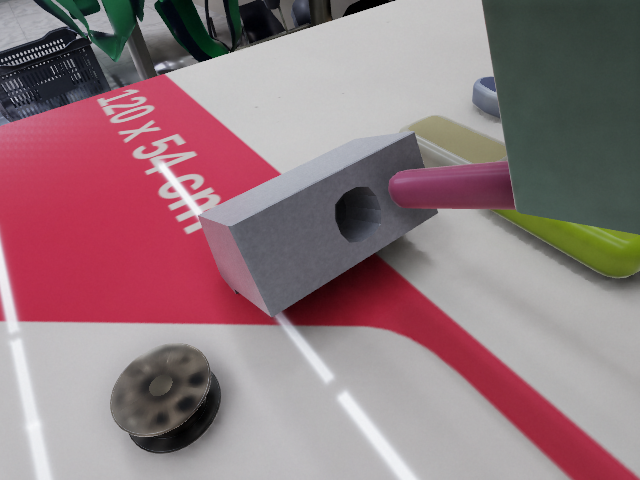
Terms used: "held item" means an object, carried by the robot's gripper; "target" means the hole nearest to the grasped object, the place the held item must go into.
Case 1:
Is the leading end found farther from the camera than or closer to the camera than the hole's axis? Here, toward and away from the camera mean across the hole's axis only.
farther
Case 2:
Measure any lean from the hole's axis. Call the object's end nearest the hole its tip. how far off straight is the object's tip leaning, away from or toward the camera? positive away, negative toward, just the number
-4°
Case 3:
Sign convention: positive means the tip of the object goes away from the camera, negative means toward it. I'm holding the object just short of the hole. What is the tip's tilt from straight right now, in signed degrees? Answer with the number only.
-4
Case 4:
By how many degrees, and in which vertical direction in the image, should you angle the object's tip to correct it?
4° up
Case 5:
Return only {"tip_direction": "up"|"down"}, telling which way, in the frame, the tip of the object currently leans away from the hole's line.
{"tip_direction": "down"}
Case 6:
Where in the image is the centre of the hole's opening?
(358, 214)
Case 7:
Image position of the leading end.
(394, 189)
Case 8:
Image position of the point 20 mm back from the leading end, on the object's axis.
(450, 187)
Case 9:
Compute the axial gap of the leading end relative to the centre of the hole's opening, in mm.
5.7
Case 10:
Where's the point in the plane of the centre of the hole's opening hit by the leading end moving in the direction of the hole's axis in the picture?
(382, 189)
